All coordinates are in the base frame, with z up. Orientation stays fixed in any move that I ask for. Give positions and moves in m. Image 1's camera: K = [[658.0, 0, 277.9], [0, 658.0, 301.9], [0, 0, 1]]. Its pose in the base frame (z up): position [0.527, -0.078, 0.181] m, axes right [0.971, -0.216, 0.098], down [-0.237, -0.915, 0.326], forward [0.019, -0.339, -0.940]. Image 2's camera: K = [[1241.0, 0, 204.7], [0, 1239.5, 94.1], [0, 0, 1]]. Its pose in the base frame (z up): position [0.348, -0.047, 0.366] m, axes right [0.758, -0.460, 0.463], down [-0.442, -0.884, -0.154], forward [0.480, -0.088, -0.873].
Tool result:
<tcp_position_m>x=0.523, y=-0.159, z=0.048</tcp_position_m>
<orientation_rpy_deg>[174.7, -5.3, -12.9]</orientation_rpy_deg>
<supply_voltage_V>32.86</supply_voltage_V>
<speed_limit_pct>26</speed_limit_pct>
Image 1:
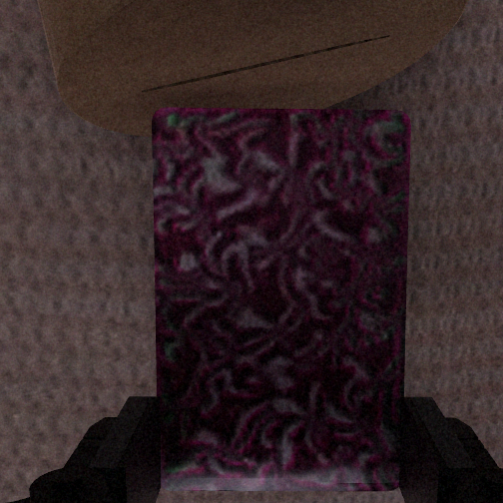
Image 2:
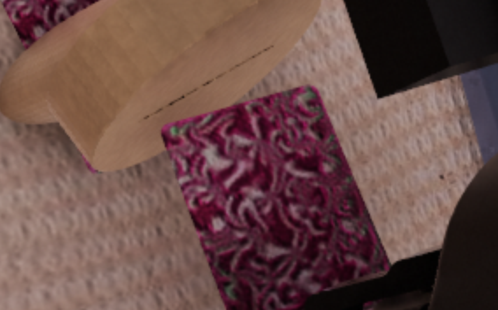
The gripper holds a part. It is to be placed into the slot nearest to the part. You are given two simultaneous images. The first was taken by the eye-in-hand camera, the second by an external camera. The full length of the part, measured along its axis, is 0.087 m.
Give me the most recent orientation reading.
[174.7, -5.3, -12.9]
